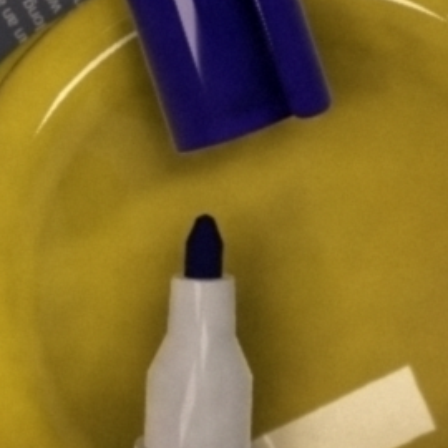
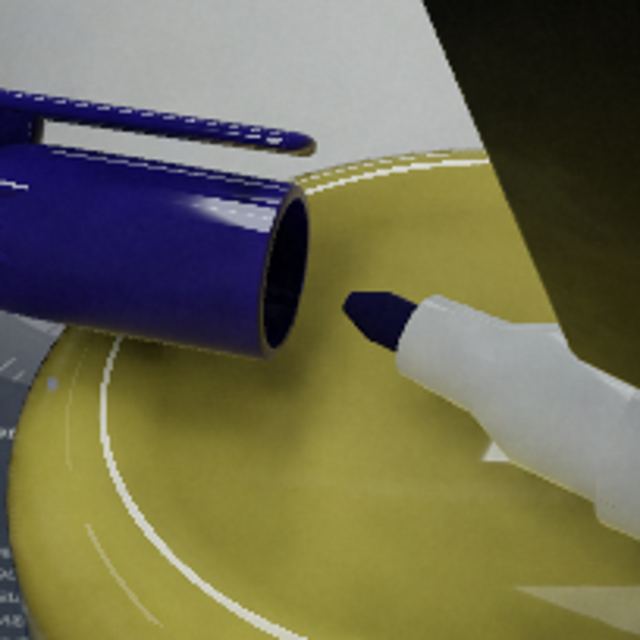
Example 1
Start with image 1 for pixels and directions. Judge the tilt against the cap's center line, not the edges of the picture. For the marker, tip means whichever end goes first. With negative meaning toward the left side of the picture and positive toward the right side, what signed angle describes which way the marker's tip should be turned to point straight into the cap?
-20°
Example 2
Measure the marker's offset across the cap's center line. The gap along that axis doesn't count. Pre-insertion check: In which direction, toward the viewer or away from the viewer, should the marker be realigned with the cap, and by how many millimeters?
Away from the viewer, 5.3 mm
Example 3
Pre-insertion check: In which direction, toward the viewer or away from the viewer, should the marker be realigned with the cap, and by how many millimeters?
Away from the viewer, 5.3 mm
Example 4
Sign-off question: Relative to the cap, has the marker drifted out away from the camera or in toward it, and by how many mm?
In toward the camera, 5.3 mm
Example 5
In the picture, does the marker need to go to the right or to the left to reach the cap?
It needs to go to the right.
